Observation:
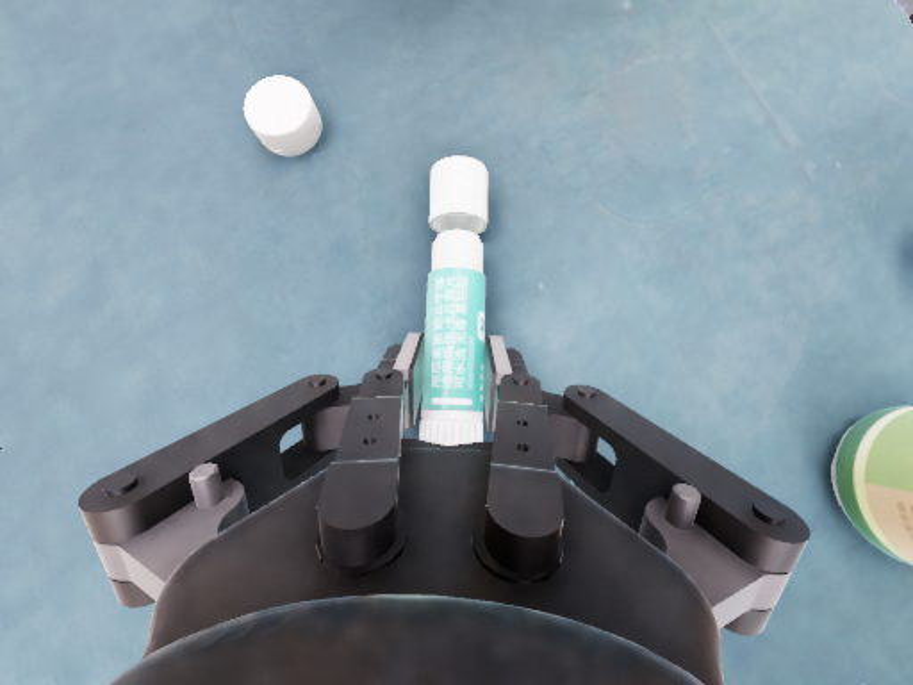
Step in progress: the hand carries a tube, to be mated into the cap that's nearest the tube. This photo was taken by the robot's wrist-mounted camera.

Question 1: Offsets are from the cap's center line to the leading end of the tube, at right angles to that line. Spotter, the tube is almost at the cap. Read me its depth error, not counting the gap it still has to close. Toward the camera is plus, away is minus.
+2.8 mm

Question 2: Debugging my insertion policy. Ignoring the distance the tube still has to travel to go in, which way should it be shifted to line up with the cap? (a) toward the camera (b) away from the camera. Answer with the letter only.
b

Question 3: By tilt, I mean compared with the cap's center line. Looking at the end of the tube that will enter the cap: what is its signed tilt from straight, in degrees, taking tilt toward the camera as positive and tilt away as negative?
-2°
